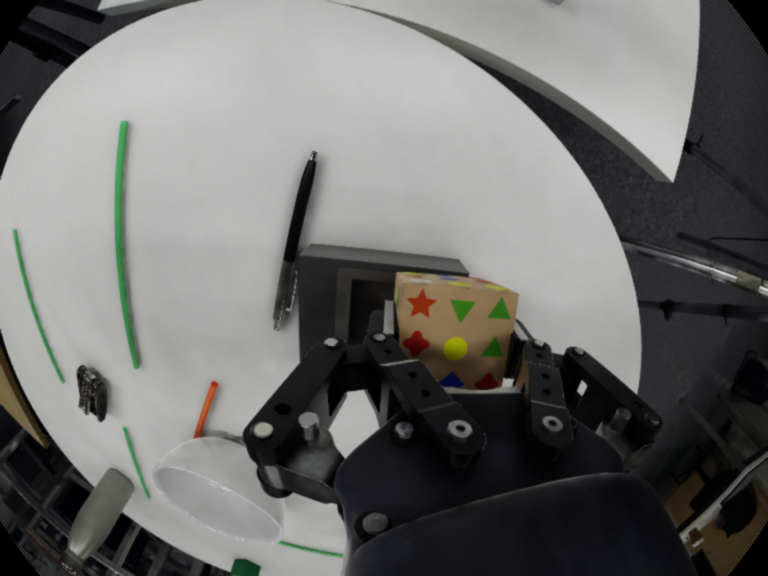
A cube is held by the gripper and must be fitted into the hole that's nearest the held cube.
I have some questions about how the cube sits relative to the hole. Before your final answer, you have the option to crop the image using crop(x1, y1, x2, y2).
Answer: crop(240, 90, 600, 450)
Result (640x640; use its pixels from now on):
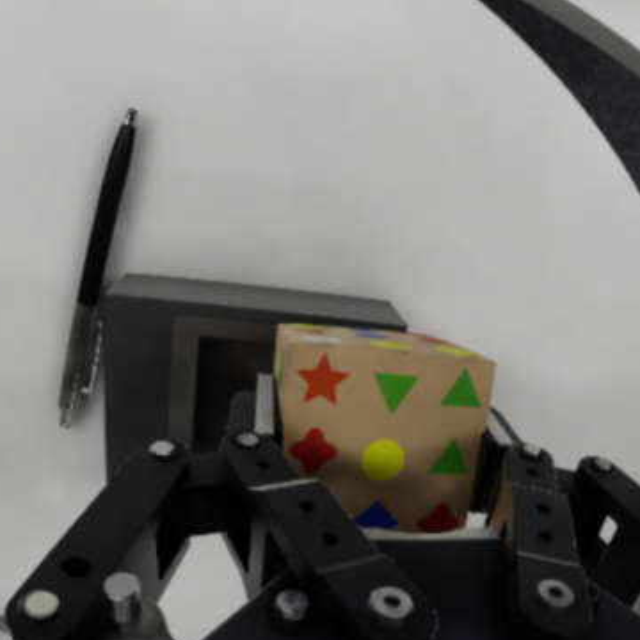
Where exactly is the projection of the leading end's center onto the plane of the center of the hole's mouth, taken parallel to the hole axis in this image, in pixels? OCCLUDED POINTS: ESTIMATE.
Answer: [347, 398]
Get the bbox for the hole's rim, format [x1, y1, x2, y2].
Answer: [183, 334, 363, 493]
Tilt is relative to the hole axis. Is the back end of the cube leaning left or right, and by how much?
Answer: Right, 3°
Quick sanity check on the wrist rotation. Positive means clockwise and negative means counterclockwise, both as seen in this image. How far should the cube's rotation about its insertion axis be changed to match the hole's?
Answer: 2°
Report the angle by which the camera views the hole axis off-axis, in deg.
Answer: 28 degrees
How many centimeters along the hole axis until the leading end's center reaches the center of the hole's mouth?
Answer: 0.54 cm
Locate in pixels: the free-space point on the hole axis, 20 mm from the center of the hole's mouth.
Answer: [268, 449]
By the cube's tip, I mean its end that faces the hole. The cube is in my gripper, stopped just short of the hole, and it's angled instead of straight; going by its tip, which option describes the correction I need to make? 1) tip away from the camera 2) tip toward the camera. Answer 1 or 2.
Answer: 2
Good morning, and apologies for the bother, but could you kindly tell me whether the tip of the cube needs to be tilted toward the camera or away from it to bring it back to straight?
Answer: Toward
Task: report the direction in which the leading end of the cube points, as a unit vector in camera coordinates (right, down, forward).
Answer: [0.01, -0.15, 0.99]
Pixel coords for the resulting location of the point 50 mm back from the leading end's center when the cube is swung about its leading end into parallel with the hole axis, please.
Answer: [373, 489]
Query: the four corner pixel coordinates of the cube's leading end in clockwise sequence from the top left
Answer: [277, 321], [432, 334], [412, 480], [265, 473]
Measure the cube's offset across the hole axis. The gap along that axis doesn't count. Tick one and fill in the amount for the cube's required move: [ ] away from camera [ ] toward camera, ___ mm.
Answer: Away from camera, 4.2 mm
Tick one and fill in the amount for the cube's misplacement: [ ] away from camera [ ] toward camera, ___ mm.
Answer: Toward camera, 4.2 mm
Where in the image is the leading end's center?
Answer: [349, 405]
